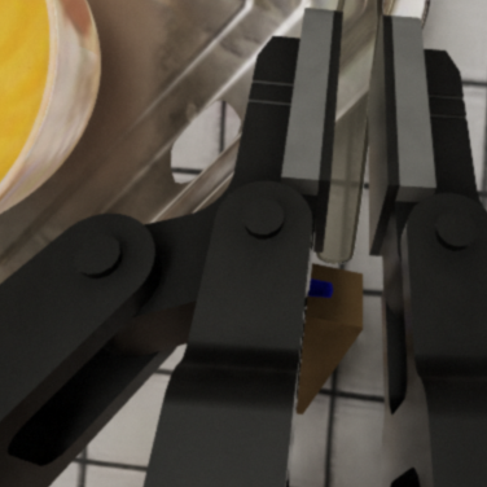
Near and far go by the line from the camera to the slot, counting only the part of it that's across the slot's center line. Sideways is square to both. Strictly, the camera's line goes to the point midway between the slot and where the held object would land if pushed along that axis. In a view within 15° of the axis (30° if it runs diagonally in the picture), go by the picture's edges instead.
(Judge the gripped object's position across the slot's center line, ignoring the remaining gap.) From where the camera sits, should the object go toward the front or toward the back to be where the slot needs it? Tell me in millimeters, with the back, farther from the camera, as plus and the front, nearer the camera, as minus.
-10.4 mm
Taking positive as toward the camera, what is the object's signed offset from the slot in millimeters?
-10.4 mm
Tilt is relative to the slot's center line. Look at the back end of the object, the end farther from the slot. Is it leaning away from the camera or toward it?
Toward it
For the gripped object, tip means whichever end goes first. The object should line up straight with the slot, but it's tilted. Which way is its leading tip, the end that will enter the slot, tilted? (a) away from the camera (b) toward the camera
a
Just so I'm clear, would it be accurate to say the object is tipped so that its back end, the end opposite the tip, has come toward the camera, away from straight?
Yes
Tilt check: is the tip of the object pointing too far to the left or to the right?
right
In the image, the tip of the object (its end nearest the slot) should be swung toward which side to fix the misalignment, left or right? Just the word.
left
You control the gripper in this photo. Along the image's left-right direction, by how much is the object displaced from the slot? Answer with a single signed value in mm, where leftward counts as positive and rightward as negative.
-3.7 mm
